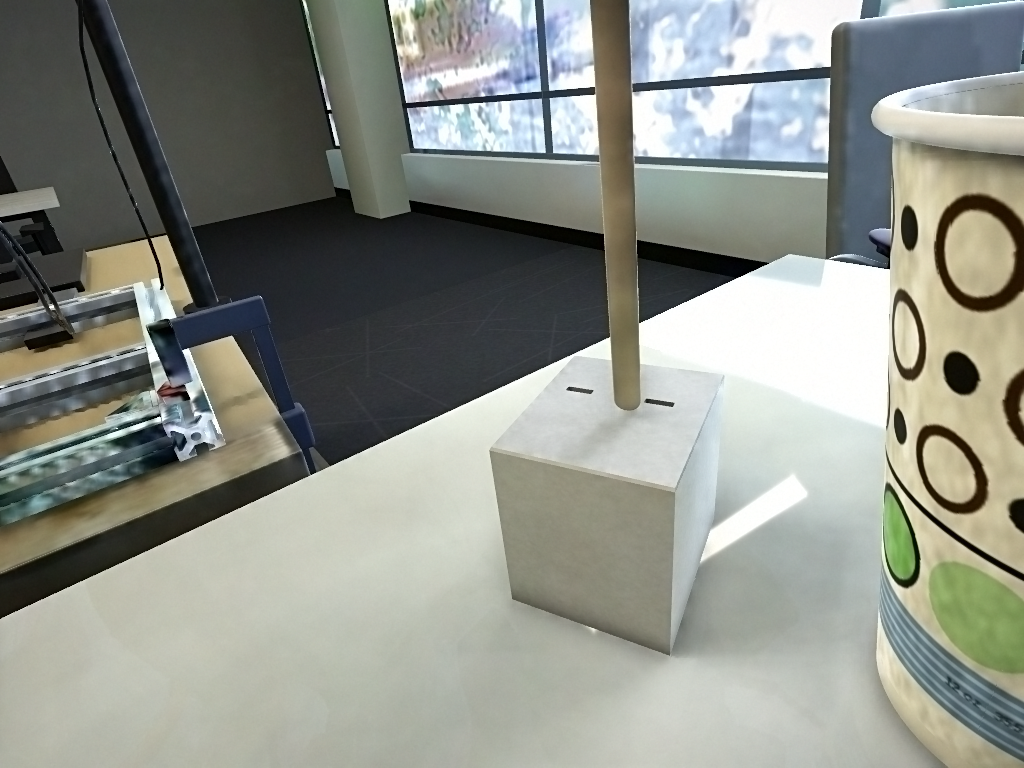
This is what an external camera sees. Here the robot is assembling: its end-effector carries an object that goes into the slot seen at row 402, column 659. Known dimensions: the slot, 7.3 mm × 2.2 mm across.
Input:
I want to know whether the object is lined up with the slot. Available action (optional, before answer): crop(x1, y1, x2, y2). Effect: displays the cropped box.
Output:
crop(570, 280, 750, 460)
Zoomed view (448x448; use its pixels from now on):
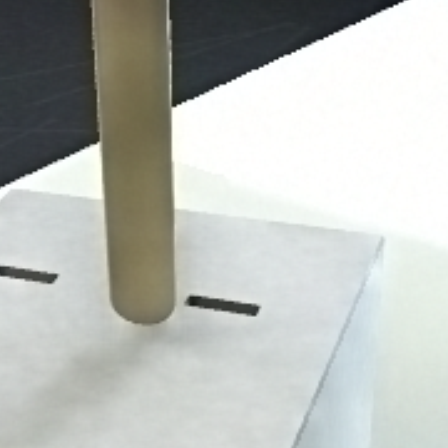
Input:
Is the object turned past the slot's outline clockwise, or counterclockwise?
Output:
counterclockwise
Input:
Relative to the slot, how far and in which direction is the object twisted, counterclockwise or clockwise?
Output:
It's twisted 10° counterclockwise.
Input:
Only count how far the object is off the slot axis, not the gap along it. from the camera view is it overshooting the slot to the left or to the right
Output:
to the left
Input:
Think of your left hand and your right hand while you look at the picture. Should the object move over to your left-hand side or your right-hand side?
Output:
It should move over to the right-hand side.
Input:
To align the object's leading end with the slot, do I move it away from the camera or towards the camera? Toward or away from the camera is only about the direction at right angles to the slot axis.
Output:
away
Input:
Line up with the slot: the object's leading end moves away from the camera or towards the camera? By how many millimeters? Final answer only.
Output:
5.3 mm away
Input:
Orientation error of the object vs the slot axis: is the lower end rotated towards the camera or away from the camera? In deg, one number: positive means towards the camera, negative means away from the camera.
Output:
-5
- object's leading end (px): (144, 322)
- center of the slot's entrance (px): (222, 305)
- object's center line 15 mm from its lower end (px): (138, 189)
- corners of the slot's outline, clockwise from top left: (189, 294), (261, 305), (256, 316), (183, 304)
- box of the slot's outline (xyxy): [183, 294, 261, 316]
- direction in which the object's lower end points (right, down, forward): [0.14, 0.83, 0.54]
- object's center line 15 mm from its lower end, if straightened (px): (142, 183)
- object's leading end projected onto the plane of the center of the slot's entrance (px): (144, 332)
